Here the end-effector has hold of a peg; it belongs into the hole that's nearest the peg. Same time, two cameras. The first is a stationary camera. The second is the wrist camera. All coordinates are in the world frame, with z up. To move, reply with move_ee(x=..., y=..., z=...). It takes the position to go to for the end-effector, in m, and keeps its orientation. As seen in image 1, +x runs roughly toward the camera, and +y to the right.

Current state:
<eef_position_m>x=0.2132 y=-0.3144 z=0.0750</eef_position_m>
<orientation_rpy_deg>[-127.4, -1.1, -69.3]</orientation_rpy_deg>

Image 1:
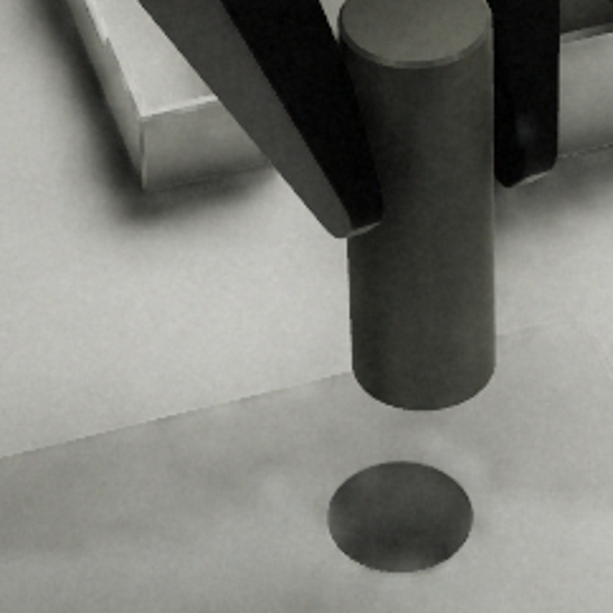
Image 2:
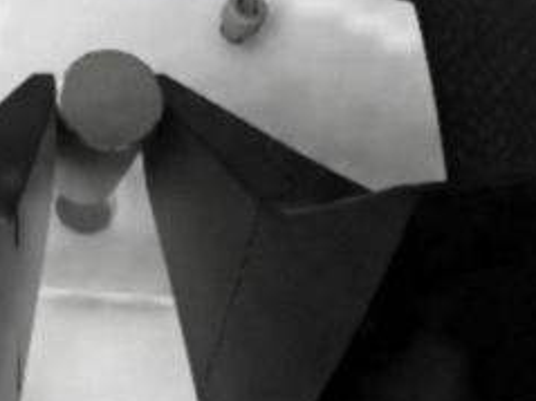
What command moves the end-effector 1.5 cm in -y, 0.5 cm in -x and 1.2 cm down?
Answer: move_ee(x=0.2082, y=-0.3294, z=0.0630)
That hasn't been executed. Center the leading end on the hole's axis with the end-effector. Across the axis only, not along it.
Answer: move_ee(x=0.2130, y=-0.3173, z=0.0750)
